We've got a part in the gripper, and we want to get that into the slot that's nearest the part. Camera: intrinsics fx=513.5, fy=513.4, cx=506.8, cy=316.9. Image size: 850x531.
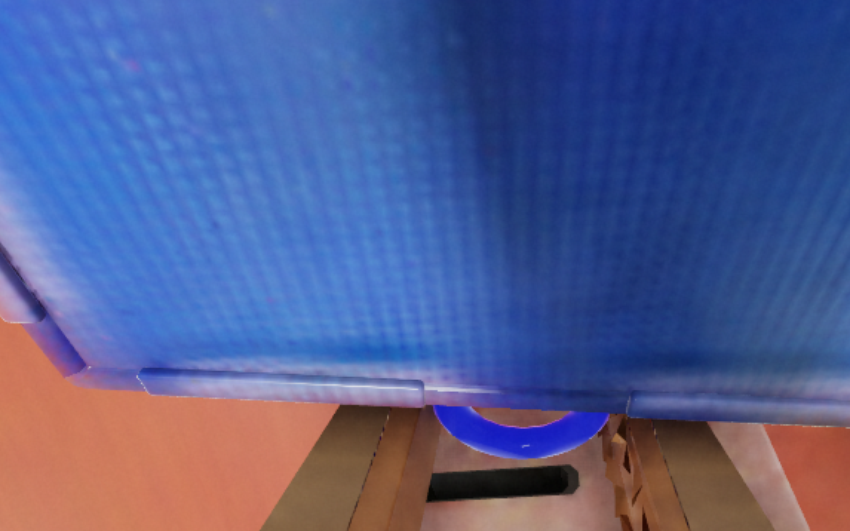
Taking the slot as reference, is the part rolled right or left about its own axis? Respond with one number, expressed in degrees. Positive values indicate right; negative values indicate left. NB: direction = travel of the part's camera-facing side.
-1
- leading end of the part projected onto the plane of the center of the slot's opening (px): (524, 487)
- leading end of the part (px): (517, 451)
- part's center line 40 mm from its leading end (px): (542, 158)
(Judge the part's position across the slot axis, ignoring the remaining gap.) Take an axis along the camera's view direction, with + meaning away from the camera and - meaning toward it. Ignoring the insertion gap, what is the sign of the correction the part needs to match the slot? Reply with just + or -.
+
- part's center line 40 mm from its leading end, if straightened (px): (459, 159)
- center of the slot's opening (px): (492, 483)
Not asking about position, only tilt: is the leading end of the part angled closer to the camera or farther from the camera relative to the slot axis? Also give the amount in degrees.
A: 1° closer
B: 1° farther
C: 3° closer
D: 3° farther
D
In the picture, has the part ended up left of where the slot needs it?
No
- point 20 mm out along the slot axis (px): (467, 392)
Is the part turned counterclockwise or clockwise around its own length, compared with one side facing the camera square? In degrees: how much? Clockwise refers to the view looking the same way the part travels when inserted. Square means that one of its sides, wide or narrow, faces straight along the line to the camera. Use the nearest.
counterclockwise, 3°
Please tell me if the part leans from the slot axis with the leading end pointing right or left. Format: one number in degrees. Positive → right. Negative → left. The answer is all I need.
-9
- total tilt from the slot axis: 9°
